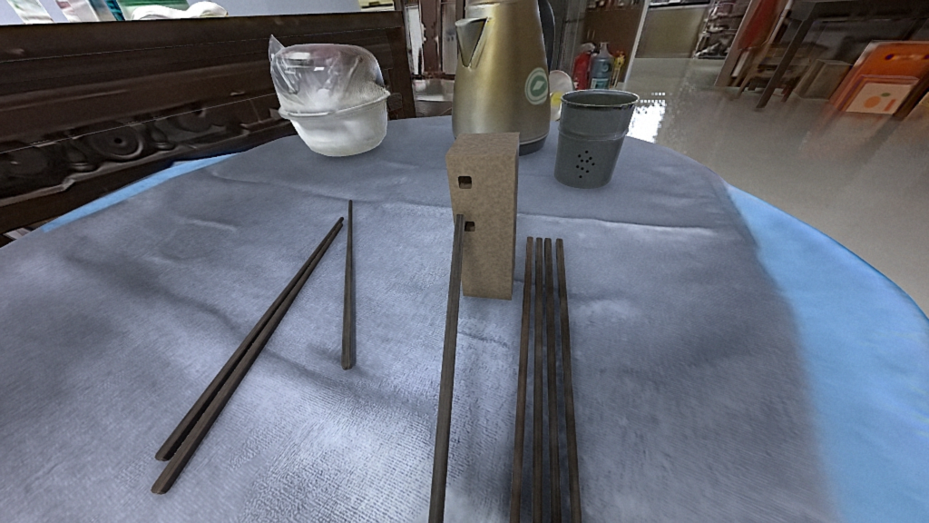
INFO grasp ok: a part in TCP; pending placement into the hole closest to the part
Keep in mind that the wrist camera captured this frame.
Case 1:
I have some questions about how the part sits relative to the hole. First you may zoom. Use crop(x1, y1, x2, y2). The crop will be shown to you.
crop(410, 190, 510, 290)
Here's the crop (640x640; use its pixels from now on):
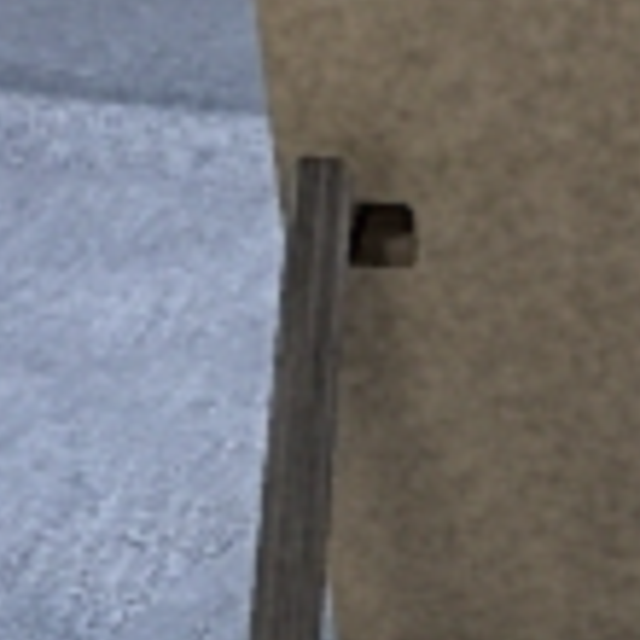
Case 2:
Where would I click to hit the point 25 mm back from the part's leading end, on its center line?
[306, 365]
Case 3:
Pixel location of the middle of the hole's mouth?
[377, 234]
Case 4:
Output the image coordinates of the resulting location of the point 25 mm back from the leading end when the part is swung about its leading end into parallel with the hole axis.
[265, 313]
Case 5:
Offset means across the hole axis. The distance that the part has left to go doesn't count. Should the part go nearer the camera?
No
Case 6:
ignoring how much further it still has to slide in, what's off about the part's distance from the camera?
it's too close
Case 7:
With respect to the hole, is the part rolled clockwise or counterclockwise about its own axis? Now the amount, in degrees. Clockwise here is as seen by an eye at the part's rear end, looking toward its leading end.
Can't tell exactly from this view: somewhere between 24.0 degrees clockwise and 5.0 degrees counterclockwise. A closer look or another angle would help.
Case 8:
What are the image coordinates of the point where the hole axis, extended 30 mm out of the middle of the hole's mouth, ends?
[318, 411]
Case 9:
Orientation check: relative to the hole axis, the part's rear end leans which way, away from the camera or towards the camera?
away
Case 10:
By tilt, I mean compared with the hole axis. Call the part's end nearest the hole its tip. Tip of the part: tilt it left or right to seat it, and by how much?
Right by 12.1°
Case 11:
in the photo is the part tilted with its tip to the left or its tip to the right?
left
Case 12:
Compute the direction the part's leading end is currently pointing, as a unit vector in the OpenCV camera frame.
[0.05, -0.83, 0.56]
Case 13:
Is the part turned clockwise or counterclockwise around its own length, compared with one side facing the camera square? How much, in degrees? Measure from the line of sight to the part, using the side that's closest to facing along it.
Unclear from this view: probably between 11.0 degrees clockwise and 17.0 degrees counterclockwise. I'd look again from closer, or from another side.
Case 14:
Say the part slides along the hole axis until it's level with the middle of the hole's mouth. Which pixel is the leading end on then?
[328, 153]
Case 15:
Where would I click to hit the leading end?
[322, 169]
